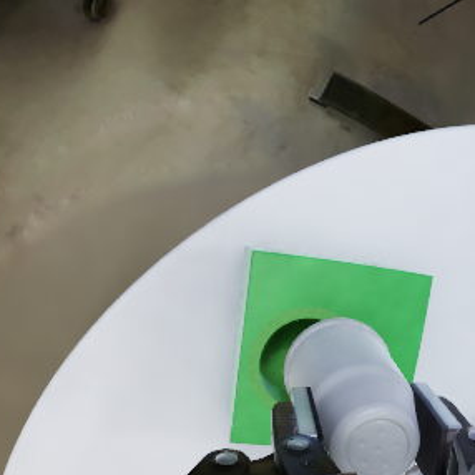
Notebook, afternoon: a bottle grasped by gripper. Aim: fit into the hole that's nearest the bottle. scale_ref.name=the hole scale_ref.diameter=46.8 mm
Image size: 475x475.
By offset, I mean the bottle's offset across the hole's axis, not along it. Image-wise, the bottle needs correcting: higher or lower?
Lower

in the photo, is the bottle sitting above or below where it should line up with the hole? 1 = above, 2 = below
1

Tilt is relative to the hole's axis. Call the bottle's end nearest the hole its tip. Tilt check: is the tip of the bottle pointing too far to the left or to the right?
right

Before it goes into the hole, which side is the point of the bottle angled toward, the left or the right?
It's angled toward the right.

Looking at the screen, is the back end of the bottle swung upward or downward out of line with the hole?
downward

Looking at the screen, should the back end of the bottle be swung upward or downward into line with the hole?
upward

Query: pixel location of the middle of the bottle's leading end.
(337, 369)

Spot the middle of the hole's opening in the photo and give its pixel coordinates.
(306, 365)

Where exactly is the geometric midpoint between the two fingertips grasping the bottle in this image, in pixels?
(356, 409)

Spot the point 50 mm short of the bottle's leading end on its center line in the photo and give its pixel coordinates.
(362, 418)

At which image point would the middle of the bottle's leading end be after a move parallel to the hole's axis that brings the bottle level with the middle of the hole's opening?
(320, 349)
